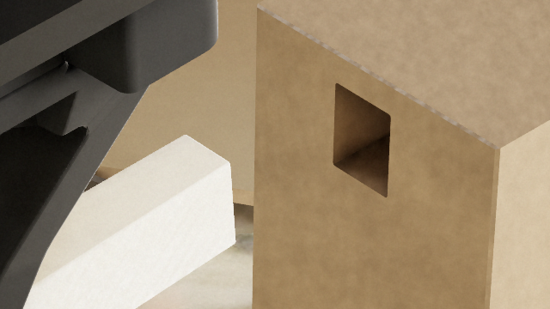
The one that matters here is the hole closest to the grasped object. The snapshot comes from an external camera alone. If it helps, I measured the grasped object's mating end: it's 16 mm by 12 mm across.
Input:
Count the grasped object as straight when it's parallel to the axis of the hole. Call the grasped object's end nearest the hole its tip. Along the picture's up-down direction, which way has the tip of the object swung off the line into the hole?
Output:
Upward

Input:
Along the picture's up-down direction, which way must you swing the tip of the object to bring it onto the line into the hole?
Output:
Downward

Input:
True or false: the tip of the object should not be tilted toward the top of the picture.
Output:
True

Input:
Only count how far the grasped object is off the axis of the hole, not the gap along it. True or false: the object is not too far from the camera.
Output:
True

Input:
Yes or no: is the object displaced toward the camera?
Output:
Yes

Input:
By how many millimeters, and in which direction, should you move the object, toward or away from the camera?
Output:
2.2 mm away from the camera

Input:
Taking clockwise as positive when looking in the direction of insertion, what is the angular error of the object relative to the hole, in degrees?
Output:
-3°

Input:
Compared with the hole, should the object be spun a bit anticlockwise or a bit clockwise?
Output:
clockwise

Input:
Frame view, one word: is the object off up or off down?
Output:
up
